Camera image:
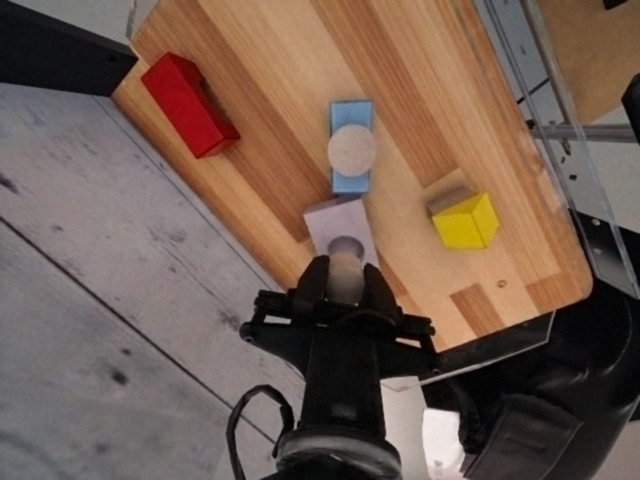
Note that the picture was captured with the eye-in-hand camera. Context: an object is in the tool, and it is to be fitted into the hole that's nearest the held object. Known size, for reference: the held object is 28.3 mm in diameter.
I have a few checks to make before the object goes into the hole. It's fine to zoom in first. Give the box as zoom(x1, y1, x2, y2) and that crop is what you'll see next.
zoom(290, 220, 390, 320)
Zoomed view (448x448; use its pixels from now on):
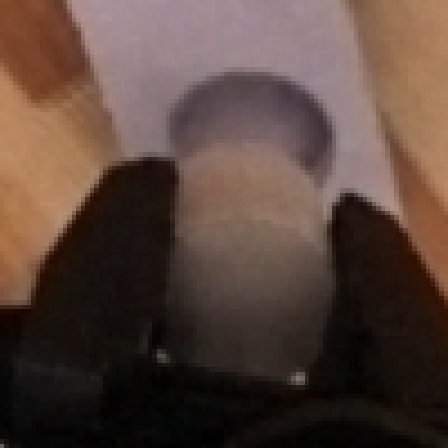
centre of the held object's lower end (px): (239, 219)
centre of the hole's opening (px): (247, 149)
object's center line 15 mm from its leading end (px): (240, 260)
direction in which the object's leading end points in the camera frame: [0.08, -0.31, 0.95]
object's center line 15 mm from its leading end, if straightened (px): (235, 269)
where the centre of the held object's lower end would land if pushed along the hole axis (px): (243, 152)
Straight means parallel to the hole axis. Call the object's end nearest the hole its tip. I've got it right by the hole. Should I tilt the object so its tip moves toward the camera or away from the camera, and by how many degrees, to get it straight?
Tip toward the camera, 6°
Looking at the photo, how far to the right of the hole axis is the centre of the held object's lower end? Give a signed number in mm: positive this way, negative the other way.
-1
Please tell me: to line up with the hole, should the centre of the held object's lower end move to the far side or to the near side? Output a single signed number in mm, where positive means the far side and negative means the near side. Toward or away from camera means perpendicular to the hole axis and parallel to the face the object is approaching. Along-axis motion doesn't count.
-1
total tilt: 7°
